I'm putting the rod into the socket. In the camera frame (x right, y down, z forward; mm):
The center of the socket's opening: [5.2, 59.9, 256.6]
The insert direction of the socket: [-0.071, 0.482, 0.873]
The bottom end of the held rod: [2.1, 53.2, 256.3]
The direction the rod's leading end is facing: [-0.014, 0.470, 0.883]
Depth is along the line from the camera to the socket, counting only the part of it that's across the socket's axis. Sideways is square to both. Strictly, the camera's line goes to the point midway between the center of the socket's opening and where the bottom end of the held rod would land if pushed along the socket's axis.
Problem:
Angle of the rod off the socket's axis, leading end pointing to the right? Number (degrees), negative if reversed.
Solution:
3
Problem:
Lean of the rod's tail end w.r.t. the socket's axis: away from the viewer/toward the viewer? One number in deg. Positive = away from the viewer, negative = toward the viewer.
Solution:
-2
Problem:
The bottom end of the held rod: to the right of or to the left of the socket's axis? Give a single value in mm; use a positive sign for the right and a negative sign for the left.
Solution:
-4.9
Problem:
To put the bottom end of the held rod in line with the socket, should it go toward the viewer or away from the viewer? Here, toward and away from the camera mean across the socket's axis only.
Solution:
Toward
